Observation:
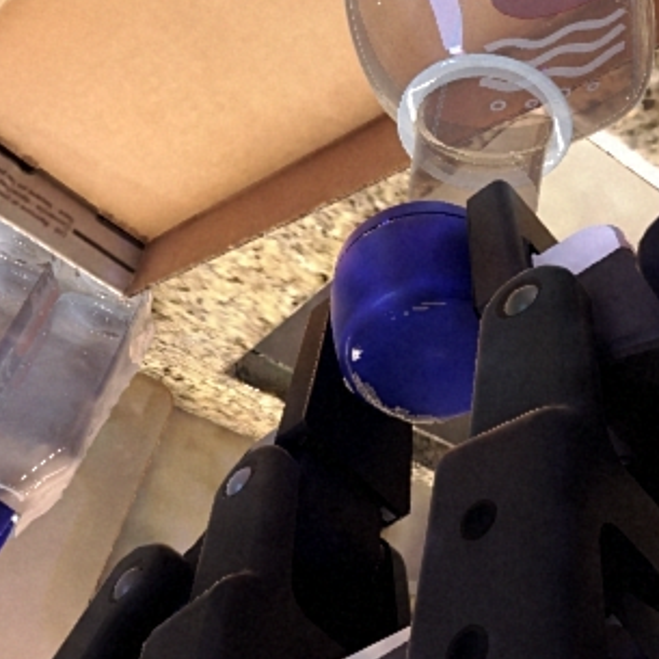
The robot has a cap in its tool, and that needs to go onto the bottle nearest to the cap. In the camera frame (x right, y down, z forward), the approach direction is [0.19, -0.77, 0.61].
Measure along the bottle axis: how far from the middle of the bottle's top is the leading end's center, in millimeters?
13.5 mm
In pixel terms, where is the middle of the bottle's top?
(471, 199)
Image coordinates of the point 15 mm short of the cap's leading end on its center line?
(430, 331)
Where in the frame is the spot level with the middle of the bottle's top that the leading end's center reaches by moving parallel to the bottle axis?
(433, 212)
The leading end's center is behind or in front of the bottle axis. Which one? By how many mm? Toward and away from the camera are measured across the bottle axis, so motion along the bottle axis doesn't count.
Behind, 5.2 mm
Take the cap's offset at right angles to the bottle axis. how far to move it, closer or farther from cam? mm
closer, 5.2 mm
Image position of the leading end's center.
(421, 270)
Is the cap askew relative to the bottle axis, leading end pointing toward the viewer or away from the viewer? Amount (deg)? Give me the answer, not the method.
Away, 16 deg
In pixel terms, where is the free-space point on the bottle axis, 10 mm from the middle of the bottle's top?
(464, 242)
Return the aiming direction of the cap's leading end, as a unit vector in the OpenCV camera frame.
[-0.06, -0.59, 0.80]
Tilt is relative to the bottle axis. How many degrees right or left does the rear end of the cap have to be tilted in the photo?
13° left.
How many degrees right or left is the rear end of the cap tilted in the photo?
13° right.
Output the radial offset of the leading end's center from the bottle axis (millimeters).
8.1 mm
